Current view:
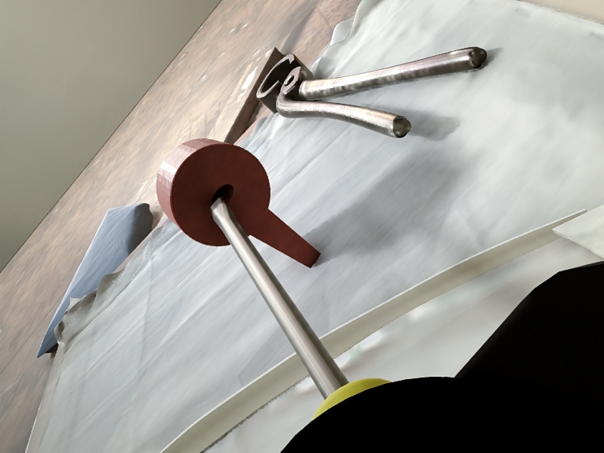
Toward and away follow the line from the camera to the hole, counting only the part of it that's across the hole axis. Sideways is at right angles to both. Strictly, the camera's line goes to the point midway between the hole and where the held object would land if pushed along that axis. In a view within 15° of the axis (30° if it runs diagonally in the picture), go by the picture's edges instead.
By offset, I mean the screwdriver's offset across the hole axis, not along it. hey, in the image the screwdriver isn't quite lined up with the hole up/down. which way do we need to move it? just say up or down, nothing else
up

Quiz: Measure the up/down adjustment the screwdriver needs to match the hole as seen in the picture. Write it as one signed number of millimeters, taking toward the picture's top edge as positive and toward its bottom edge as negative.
+5 mm

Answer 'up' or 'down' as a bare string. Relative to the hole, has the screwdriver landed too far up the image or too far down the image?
down

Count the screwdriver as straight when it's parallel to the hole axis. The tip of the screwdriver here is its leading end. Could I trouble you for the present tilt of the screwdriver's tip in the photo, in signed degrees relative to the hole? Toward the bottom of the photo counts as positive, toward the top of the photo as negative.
-10°

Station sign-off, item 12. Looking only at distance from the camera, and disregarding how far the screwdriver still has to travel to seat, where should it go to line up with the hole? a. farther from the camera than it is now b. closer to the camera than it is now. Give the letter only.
a

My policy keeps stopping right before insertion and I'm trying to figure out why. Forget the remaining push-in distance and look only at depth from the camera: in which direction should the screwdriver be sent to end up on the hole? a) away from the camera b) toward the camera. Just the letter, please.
a

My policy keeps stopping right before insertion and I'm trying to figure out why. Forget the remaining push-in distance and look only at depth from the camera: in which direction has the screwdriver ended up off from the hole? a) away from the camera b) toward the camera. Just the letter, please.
b
